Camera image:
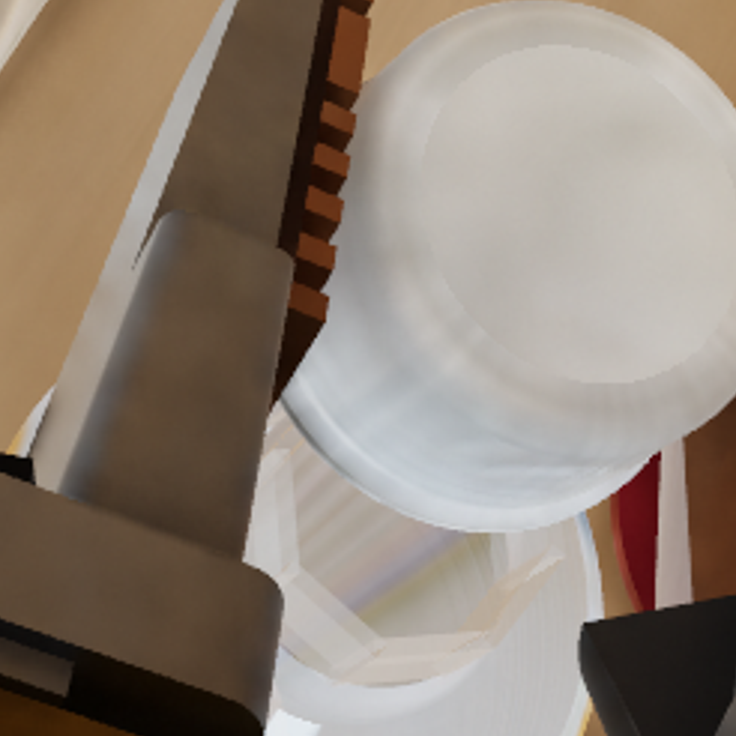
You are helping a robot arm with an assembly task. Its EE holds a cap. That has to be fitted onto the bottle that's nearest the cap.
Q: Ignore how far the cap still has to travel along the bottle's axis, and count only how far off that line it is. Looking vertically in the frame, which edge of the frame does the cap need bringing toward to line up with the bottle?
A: The bottom edge
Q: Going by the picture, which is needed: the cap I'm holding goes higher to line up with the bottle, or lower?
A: lower
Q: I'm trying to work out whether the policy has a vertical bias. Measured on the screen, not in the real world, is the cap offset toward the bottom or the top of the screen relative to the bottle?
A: Top
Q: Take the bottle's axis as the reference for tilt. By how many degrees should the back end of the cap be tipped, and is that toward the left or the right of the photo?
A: 5°, toward the left.
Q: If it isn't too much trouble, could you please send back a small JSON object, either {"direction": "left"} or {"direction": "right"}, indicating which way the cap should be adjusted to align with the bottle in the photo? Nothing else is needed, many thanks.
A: {"direction": "right"}
